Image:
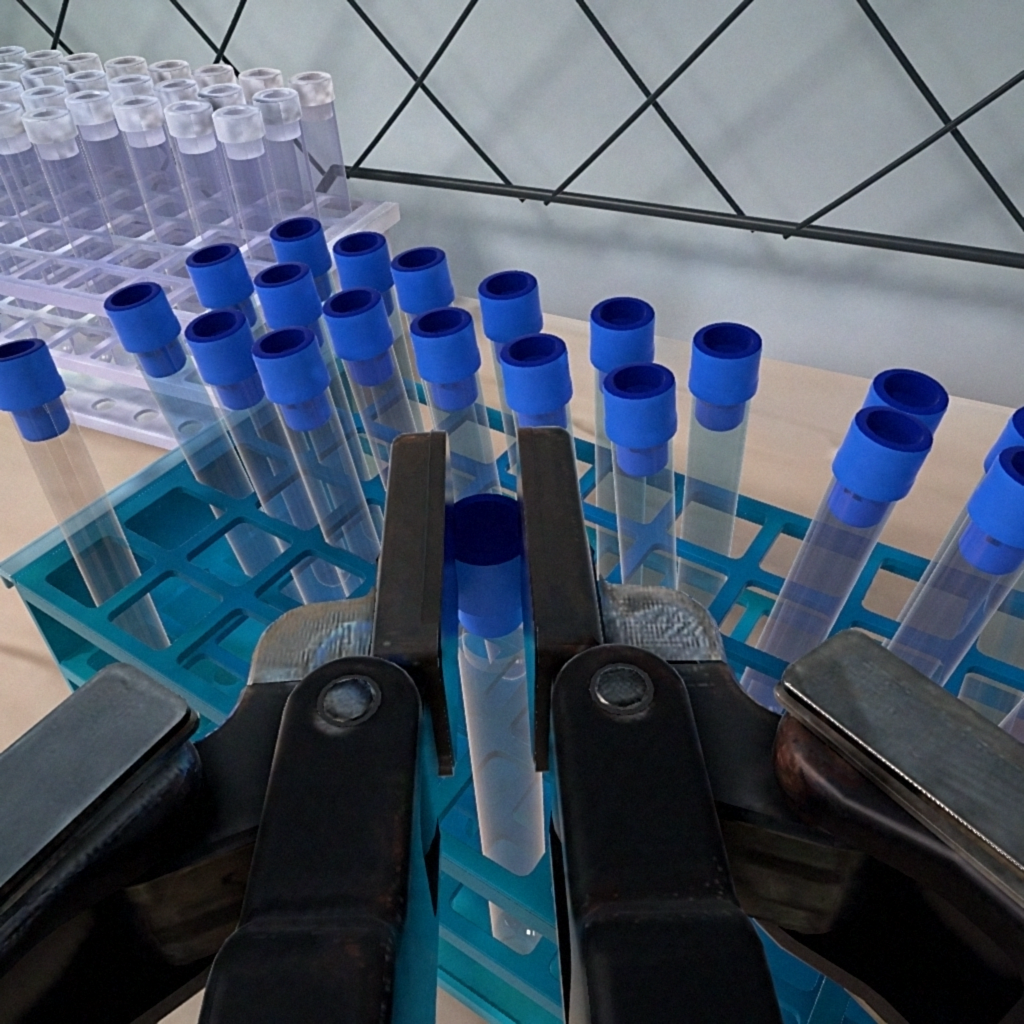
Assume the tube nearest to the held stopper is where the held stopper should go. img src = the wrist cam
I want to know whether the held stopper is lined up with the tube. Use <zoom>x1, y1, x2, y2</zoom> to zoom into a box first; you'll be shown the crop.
<zoom>410, 470, 670, 730</zoom>
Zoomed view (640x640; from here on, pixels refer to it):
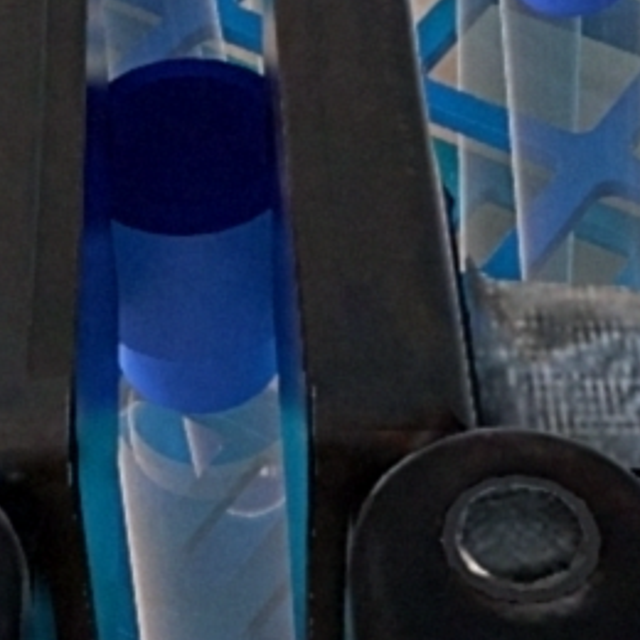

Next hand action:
Swing the held stopper's tail end 6° farther from the camera, pivoting on its bottom. Shift the held stopper 2.7 mm closer to the camera. Then push it straight in.
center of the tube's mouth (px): (212, 401)
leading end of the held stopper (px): (202, 354)
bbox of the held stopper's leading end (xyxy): [119, 289, 286, 424]
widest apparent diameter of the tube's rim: 167 px
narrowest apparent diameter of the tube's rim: 125 px
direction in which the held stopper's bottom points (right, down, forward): [0.03, 0.69, 0.73]
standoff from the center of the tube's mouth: 1.2 mm
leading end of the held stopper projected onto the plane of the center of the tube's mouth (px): (203, 368)
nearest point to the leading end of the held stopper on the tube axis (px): (211, 387)
